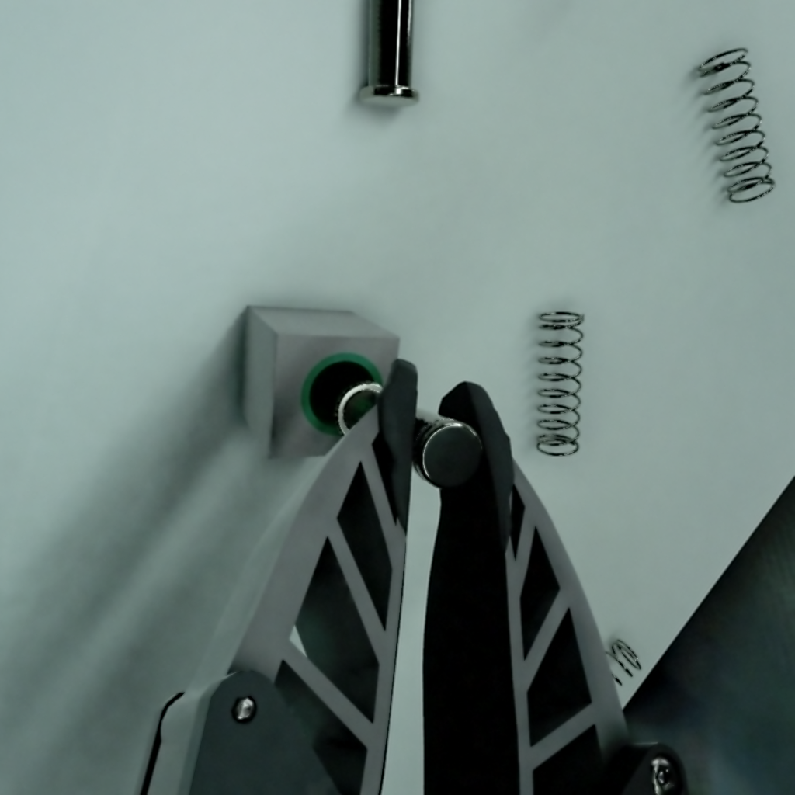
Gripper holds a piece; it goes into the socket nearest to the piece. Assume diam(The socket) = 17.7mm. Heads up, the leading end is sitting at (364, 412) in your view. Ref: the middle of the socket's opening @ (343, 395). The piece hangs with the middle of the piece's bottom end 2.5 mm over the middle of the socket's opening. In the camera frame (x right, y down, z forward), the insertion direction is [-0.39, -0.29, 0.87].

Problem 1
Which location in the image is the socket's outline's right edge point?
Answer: (375, 390)
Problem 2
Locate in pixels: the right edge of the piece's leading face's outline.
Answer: (394, 408)
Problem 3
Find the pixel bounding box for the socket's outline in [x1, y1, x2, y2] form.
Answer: [309, 361, 375, 427]
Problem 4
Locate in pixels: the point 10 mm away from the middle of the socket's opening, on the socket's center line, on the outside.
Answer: (356, 407)
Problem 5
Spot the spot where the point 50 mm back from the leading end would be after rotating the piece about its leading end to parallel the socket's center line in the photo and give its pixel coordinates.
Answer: (456, 496)
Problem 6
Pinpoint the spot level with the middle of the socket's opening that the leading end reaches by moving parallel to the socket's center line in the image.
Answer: (361, 409)
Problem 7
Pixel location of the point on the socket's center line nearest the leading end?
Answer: (346, 397)
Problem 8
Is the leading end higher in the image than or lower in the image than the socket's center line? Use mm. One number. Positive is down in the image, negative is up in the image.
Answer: 4.5
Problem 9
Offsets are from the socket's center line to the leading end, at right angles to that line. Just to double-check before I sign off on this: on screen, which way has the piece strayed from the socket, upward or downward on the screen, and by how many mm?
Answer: Downward, 4.5 mm
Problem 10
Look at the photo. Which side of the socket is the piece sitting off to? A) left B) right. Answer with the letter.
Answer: B
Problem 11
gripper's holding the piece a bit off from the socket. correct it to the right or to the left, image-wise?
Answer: to the left
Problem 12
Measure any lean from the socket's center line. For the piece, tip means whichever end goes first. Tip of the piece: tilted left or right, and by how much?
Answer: Right by 5°
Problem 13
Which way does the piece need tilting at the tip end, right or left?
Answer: Left
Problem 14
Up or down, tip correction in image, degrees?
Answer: Up 12°
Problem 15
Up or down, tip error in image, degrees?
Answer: Down 12°
